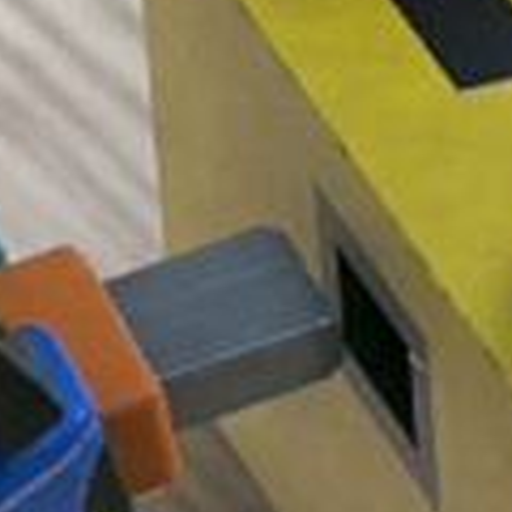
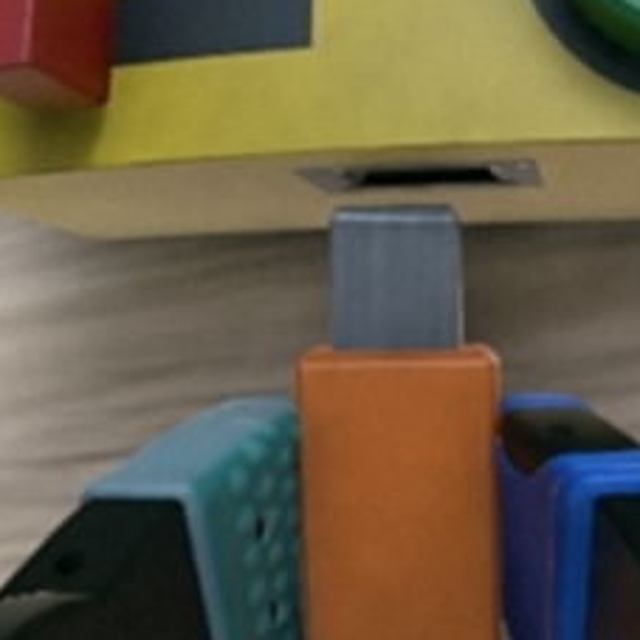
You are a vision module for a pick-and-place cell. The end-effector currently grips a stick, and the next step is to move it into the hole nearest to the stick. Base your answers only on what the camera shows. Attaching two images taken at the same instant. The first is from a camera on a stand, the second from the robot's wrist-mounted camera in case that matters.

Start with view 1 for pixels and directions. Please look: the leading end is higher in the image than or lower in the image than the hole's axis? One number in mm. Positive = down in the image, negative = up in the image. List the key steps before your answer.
Leading end at (315, 294), hole at (376, 346)
Gap along the axis ≈ 3.6 mm
Pushed straight in, it lands at (363, 282)
Its miss has a component of 65.4 px up in the image
Scale that way ≈ 14.12 px/mm
Offset = 65.4 / 14.12 = 4.6 mm
So: -4.6
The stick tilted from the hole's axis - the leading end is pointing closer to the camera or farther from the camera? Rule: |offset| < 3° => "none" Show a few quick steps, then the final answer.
If it were straight, the stick would be seen about 76° from end-on
It's seen about 80° from end-on
Its back end leans 80 - 76 = 4° farther from the camera, so its leading end points closer to the camera
So: closer
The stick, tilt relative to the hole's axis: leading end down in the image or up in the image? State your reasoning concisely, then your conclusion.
Leading end at (315, 294)
10 mm back along its center line: (184, 341)
If it were straight, that would be at (182, 327)
The difference has a component of 13.9 px down in the image
At about 14.17 px/mm, that's 13.9 / 14.17 = 1.0 mm
Its back end leans asin(1.0 / 10) = 6° that way, so its leading end points up in the image
So: up
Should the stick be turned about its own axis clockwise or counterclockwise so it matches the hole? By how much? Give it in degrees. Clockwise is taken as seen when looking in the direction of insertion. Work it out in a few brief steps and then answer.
Across its leading end, its midline runs from (309, 264) to (321, 323)
Matched to the hole, that would run from (308, 262) to (322, 325)
So it's rolled about 6° clockwise
So: counterclockwise, 6°
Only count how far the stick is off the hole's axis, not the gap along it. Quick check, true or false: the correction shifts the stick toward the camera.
False
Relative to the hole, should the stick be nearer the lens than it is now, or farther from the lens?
Farther
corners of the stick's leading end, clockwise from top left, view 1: (279, 215), (339, 314), (351, 373), (291, 274)
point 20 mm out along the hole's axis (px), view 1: (109, 412)
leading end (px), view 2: (395, 205)
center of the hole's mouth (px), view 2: (422, 177)
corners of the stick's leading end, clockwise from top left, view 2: (328, 206), (457, 203), (460, 205), (336, 208)
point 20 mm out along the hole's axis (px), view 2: (424, 374)
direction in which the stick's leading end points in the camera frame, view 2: [-0.01, -0.99, -0.14]
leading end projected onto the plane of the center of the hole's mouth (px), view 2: (395, 170)
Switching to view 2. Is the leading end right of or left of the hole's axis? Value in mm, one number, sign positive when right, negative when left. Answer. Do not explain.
-2.8
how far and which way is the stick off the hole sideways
2.8 mm left
